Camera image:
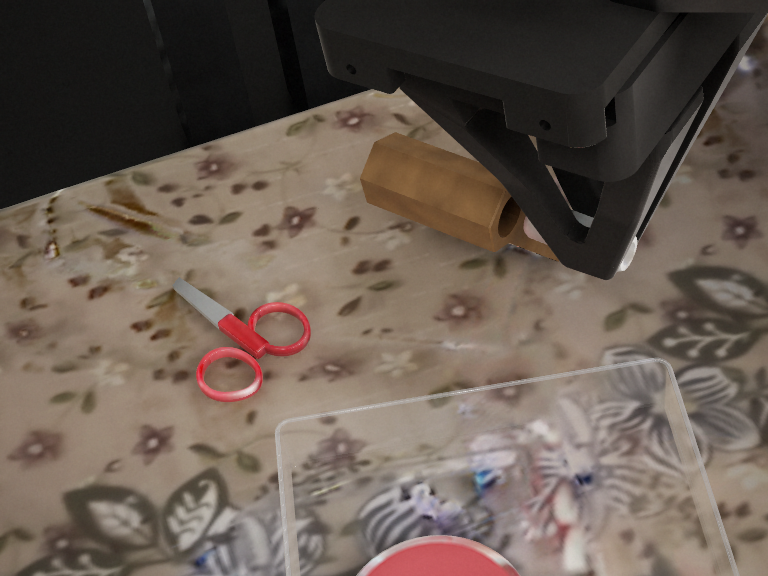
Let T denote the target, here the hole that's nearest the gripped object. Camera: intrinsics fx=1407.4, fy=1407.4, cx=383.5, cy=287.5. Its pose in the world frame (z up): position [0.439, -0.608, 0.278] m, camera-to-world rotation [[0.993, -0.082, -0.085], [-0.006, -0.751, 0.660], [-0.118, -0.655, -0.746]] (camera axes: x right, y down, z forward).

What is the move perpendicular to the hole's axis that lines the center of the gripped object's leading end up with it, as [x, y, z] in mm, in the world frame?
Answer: [-0.4, -0.6, -2.0]
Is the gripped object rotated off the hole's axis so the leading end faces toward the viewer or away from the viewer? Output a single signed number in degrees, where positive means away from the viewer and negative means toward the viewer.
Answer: 0
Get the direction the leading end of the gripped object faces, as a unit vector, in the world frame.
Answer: [-0.83, 0.56, 0.01]
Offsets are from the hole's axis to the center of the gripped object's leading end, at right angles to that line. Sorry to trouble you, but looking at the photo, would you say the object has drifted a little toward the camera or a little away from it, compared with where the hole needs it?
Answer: toward
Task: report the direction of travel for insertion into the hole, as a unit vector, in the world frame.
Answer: [-0.83, 0.56, 0.00]
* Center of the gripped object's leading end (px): (532, 216)
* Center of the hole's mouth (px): (509, 215)
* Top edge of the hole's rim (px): (518, 193)
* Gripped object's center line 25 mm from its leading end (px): (617, 249)
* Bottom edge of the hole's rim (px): (501, 237)
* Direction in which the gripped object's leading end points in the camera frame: [-0.83, -0.36, 0.44]
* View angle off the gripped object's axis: 69°
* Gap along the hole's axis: 6 mm
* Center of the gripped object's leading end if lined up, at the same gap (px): (531, 223)
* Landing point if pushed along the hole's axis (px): (510, 208)
